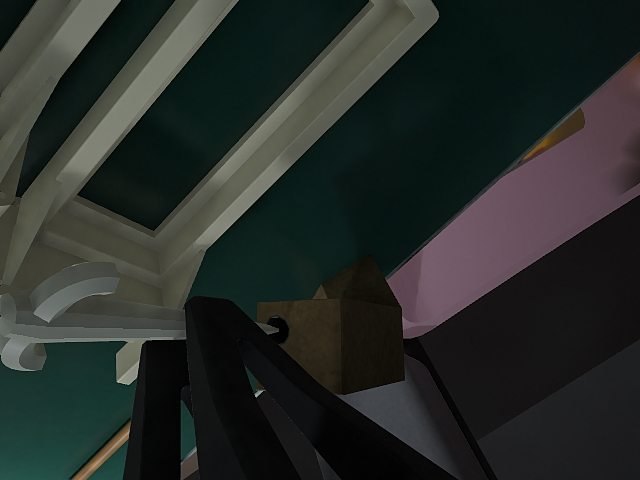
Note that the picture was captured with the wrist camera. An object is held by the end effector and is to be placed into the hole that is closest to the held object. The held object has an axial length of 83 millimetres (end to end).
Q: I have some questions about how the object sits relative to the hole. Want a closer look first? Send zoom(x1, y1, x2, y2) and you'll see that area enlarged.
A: zoom(240, 280, 340, 380)
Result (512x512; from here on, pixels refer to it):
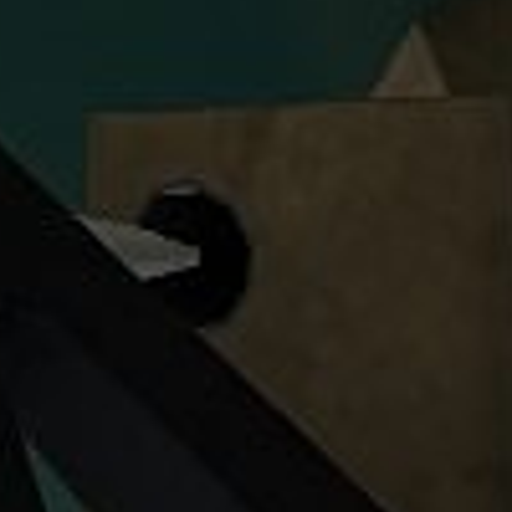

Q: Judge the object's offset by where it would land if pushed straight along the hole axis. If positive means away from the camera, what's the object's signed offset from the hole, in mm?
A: -2 mm

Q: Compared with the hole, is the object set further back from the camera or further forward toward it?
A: Further forward

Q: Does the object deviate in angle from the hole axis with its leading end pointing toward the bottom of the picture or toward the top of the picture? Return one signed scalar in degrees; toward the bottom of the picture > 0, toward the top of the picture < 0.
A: 1

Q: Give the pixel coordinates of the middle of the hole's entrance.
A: [189, 255]

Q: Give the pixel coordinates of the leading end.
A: [194, 257]

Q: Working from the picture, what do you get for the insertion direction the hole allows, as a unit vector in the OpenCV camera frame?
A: [0.48, 0.18, 0.86]

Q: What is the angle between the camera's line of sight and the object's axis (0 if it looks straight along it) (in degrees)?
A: 35

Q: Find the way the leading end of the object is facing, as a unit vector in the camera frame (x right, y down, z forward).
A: [0.50, 0.19, 0.84]

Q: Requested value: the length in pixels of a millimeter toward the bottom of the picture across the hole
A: 15.8

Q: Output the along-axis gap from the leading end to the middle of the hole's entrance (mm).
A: 2

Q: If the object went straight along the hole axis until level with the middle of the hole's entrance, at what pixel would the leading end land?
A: [210, 257]
